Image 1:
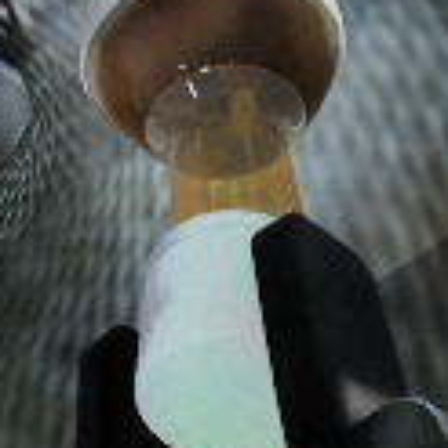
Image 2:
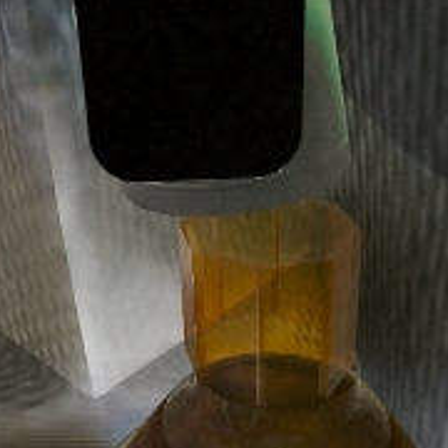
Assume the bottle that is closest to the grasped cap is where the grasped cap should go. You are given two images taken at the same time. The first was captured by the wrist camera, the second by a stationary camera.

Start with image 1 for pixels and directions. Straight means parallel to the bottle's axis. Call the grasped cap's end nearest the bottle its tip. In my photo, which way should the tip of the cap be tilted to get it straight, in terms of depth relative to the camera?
Toward the camera

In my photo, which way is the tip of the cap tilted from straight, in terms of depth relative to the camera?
Away from the camera

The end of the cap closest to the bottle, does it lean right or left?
It leans right.

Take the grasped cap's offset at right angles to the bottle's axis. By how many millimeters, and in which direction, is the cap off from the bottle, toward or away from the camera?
3.9 mm toward the camera

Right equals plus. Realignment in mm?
2.3 mm

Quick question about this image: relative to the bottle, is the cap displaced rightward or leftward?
It's displaced leftward.
